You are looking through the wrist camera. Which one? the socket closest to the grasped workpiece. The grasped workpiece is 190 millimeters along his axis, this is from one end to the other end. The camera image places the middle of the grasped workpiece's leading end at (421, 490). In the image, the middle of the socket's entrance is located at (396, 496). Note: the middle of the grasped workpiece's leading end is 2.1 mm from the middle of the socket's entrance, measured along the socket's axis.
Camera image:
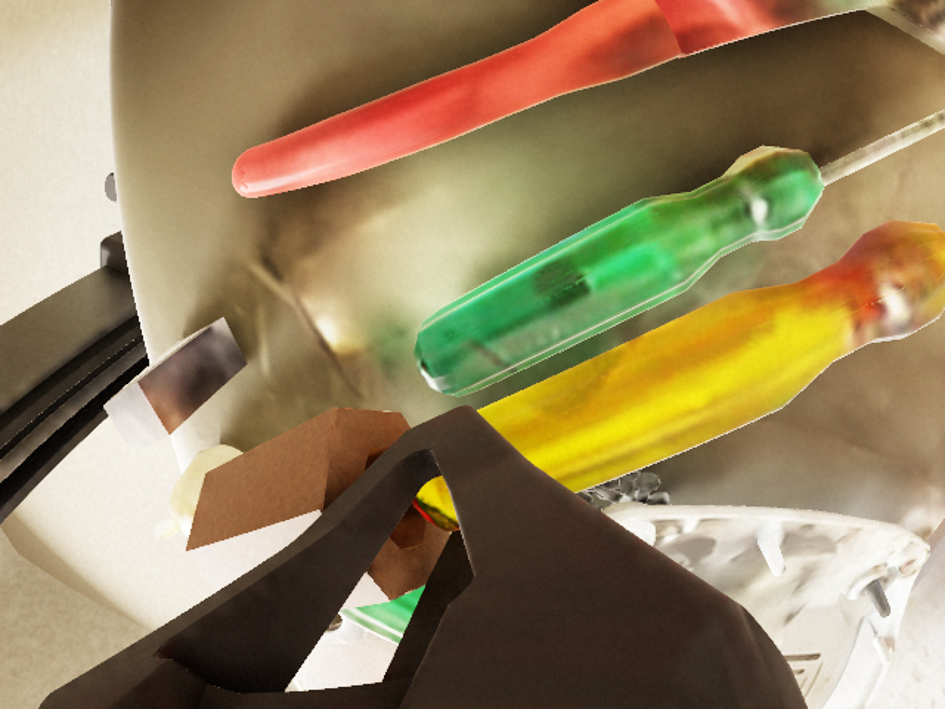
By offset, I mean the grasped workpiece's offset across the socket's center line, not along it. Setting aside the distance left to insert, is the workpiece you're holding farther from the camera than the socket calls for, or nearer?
Farther
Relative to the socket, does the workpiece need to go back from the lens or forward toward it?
Forward toward the lens, 6.1 mm.
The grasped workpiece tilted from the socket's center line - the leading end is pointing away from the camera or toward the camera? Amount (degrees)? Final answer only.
away, 1 degree
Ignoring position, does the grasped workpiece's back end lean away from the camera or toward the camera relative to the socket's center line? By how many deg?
toward, 1 degree
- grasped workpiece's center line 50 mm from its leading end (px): (659, 398)
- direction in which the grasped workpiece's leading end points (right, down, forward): [-0.84, 0.40, 0.37]
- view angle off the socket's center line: 55 degrees
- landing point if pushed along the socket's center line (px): (413, 493)
